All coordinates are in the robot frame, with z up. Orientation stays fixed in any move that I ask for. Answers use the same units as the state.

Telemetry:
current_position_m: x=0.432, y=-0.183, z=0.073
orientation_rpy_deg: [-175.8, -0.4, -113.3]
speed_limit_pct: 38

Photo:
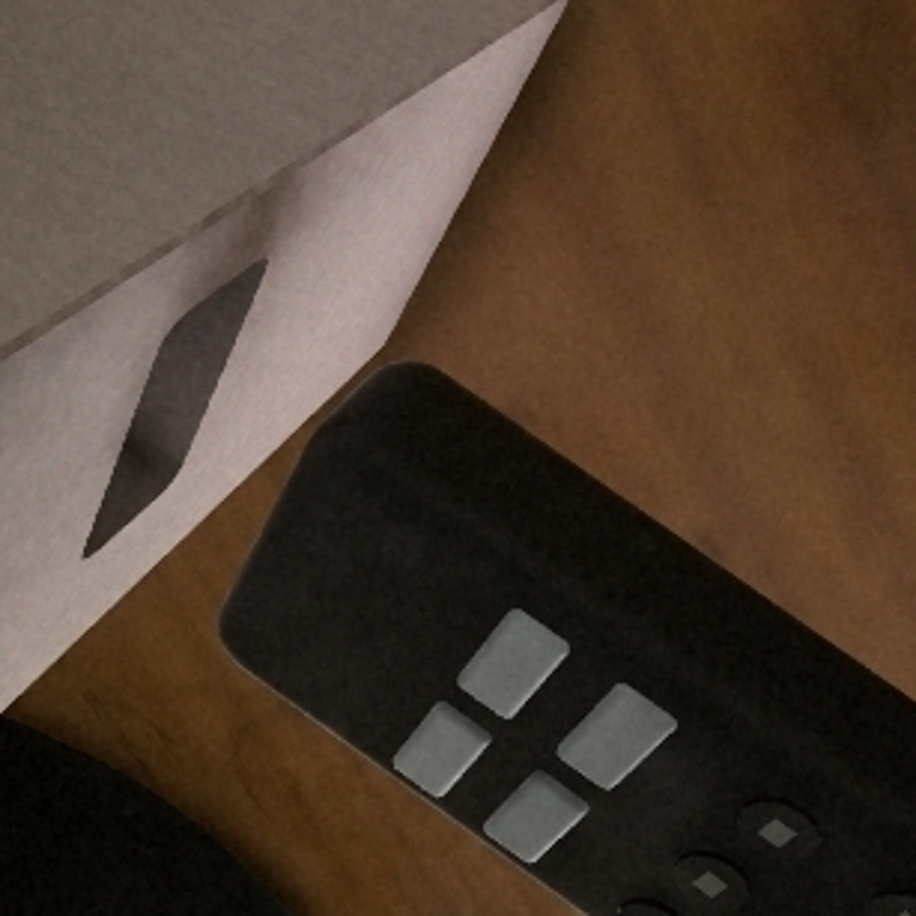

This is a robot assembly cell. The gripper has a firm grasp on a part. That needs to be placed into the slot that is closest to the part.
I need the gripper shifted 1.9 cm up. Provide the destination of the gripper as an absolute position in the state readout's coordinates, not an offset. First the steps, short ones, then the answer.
Now at x=0.432, y=-0.183, z=0.073
Move by x=0.000, y=0.000, z=0.019
x: 0.432 + 0.000 = 0.432
y: -0.183 + 0.000 = -0.183
z: 0.073 + 0.019 = 0.092
=> x=0.432, y=-0.183, z=0.092
